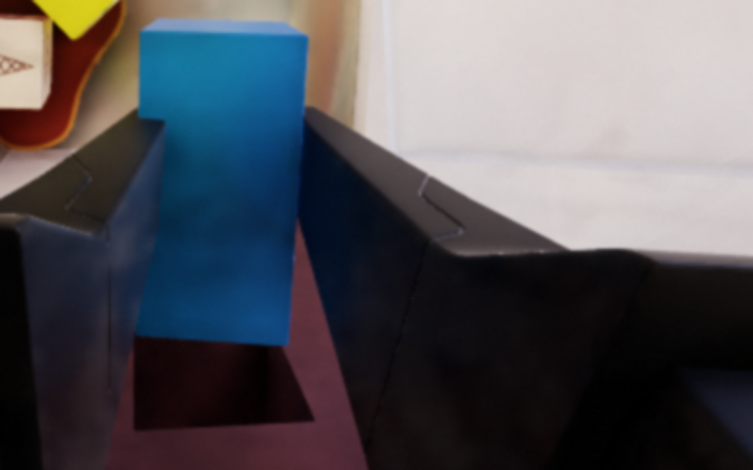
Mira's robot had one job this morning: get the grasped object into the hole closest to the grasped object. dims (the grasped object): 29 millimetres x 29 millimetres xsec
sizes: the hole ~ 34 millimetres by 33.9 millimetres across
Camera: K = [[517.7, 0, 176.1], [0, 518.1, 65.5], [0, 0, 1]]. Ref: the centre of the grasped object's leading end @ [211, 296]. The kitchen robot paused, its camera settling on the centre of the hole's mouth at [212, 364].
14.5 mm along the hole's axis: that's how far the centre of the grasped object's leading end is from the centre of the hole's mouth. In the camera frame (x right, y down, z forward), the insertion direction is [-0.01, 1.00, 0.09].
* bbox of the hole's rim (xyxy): [133, 317, 315, 431]
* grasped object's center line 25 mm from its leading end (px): [215, 187]
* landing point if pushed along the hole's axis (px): [210, 359]
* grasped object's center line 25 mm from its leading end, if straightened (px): [213, 184]
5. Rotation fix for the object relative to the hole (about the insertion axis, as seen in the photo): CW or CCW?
CCW
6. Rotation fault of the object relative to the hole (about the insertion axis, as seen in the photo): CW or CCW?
CW
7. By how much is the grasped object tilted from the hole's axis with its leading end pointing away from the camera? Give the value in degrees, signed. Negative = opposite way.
4
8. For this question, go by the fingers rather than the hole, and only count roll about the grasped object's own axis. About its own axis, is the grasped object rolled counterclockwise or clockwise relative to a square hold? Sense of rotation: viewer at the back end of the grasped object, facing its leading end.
clockwise
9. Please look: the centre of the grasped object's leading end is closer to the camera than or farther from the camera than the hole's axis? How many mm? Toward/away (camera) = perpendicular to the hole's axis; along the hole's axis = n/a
1.6 mm farther
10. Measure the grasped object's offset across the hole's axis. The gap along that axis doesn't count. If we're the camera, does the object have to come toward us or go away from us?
toward us
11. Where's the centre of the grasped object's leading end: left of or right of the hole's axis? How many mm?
0.4 mm left
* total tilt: 4 degrees
